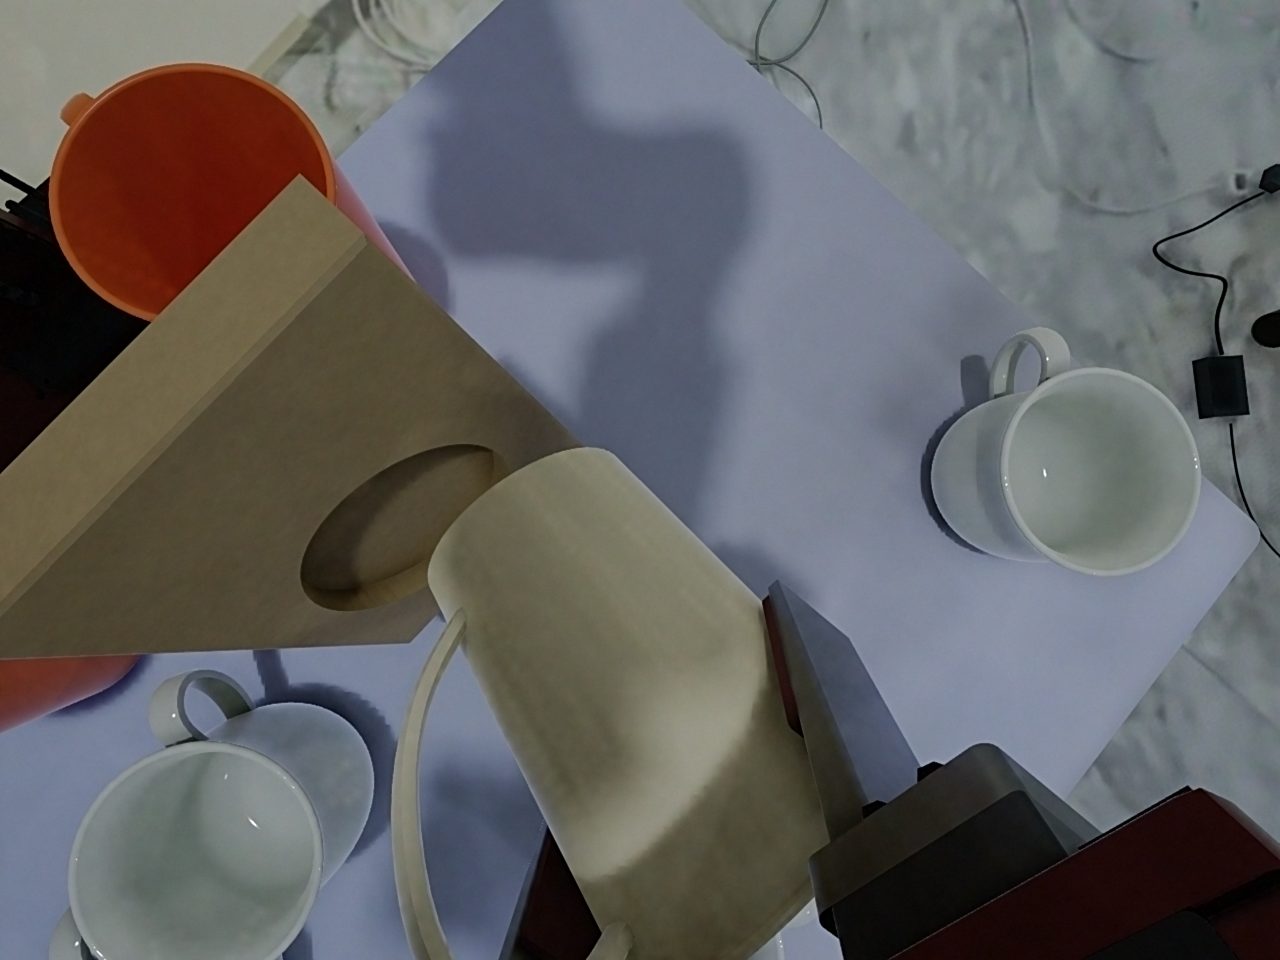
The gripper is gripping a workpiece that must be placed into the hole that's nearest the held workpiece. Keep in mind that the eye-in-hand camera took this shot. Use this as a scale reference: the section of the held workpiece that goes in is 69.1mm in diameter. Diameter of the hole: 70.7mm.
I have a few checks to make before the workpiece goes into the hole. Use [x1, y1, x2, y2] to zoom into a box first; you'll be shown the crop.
[210, 230, 940, 960]
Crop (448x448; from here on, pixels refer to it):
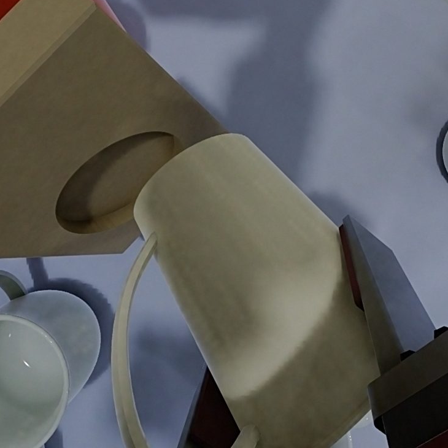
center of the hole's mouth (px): [128, 184]
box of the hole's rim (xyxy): [56, 131, 184, 233]
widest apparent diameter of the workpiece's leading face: 139 px
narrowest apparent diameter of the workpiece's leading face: 60 px
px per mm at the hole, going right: 2.0
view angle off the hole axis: 57.9 deg
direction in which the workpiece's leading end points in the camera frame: [-0.61, -0.69, 0.38]
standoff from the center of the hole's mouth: 27.6 mm
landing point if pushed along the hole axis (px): [166, 148]
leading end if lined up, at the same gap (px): [158, 221]
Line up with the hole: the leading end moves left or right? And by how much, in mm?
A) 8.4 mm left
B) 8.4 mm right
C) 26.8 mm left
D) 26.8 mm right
C
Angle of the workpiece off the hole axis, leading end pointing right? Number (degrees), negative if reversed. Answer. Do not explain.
5.9
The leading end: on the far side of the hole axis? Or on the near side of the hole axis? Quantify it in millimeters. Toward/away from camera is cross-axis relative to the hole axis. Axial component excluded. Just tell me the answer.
5.1 mm to the near side
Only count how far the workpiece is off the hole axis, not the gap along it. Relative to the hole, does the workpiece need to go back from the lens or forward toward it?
Back from the lens, 5.1 mm.
